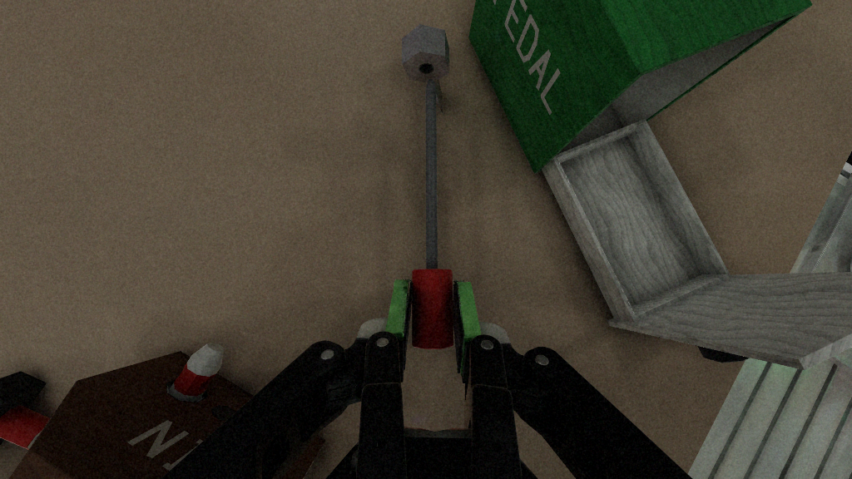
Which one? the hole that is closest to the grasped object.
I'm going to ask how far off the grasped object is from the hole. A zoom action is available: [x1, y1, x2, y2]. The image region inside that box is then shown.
[390, 30, 490, 130]
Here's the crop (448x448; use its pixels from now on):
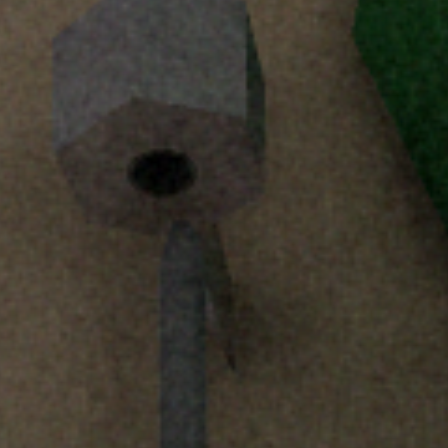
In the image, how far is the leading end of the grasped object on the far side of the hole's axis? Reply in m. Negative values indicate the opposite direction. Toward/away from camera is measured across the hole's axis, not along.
0.005
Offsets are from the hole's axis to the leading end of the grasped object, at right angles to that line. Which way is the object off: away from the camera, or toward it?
away
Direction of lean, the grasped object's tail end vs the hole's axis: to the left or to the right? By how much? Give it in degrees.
0°
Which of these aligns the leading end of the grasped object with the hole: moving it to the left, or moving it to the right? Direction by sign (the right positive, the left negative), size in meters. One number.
-0.002
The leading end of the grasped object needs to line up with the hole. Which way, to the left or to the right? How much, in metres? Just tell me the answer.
Left, 0.002 m
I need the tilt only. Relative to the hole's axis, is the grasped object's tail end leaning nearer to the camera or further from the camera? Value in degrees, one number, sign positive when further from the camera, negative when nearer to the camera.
0
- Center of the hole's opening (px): (161,173)
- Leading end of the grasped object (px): (181,223)
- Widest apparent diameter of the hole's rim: 58 px
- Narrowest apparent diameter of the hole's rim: 40 px
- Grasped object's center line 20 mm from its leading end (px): (182,371)
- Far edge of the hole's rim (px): (162,193)
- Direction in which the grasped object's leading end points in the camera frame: [0.00, -0.99, 0.15]
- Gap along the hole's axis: 0.003 m
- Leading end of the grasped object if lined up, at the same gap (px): (162,196)
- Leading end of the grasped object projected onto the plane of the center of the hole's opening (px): (181,201)
